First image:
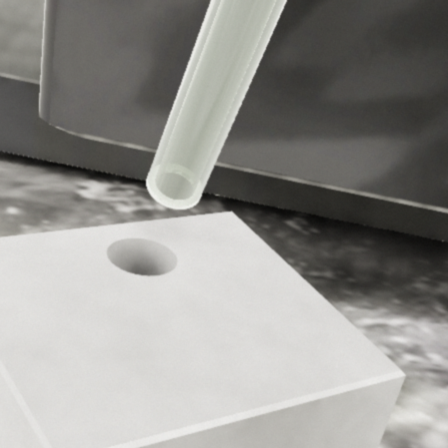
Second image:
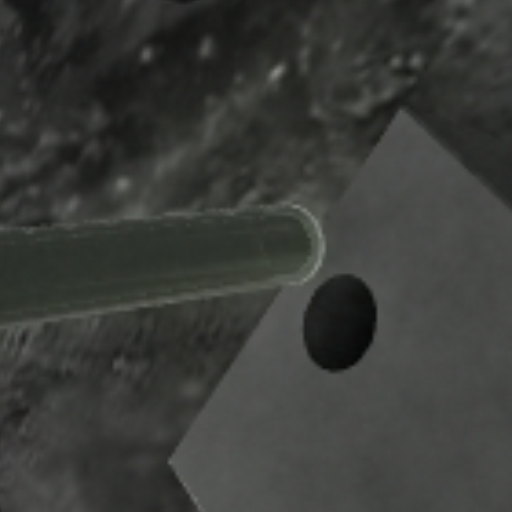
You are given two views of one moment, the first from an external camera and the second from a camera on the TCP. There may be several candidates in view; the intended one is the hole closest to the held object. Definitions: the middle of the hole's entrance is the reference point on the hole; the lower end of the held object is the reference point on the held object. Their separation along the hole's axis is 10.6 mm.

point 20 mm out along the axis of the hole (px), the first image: (160, 151)
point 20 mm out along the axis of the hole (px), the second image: (220, 292)
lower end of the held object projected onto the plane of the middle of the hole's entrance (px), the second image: (349, 261)
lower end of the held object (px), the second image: (288, 244)
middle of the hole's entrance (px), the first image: (142, 256)

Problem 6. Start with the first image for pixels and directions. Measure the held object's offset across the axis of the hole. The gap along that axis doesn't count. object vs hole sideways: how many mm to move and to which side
3.2 mm, left

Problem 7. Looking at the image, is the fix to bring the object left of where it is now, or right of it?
The fix is to bring it left.
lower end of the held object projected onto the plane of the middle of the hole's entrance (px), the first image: (164, 240)
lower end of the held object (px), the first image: (173, 187)

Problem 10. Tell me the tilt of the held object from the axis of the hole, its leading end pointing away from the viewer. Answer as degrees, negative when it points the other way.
20

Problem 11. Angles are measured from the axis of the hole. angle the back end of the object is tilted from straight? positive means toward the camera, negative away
+20°
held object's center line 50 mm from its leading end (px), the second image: (29, 275)
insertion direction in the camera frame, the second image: [0.81, 0.24, 0.54]

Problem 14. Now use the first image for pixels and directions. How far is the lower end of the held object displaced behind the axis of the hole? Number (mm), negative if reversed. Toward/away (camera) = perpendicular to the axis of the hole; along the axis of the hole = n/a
7.0

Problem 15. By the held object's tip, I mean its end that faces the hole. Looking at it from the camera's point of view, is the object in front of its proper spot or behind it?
behind
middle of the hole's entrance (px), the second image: (339, 322)
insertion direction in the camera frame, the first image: [-0.21, 0.83, 0.52]
